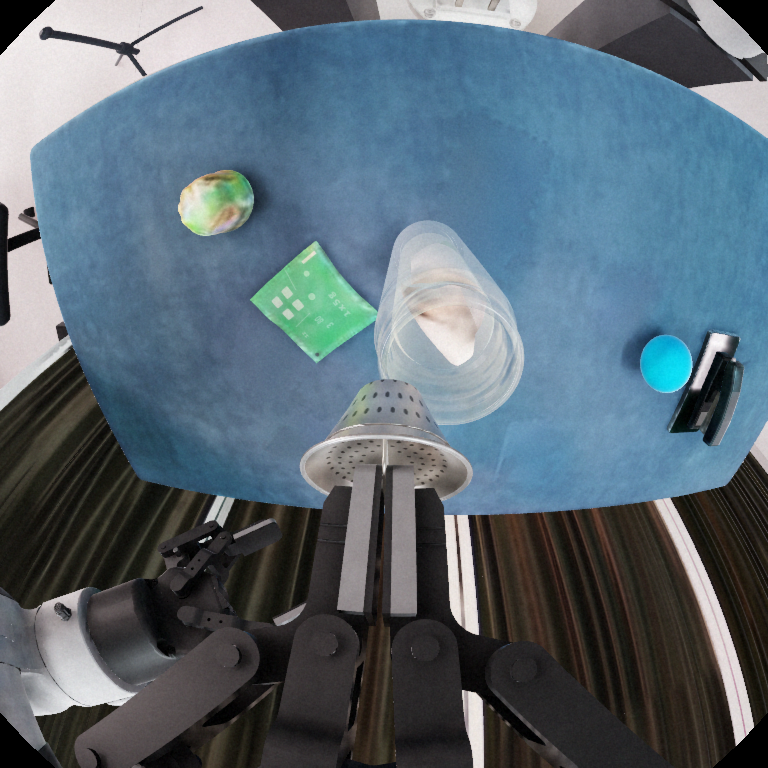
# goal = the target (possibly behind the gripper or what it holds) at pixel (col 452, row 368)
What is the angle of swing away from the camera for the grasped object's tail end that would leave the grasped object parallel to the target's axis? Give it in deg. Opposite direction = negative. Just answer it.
-17

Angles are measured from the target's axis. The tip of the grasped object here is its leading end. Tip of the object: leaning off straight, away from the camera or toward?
Toward

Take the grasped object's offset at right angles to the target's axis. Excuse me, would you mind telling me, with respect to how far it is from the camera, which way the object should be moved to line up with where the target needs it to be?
Farther from the camera

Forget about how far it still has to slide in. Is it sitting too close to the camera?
Yes

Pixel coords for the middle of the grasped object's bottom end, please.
(389, 399)

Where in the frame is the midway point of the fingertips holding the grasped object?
(384, 505)

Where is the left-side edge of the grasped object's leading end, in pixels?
(356, 400)

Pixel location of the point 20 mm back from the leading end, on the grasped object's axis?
(386, 457)

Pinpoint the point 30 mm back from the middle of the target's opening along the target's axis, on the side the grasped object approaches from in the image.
(461, 419)

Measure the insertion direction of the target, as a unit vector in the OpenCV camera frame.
[0.07, -0.54, 0.84]

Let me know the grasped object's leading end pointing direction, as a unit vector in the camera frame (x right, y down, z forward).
[0.05, -0.77, 0.64]

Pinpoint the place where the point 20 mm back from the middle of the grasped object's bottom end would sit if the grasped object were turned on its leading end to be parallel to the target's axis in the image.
(385, 443)

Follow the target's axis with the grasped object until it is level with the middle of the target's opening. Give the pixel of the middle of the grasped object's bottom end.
(393, 363)

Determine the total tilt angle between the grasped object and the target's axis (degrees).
17
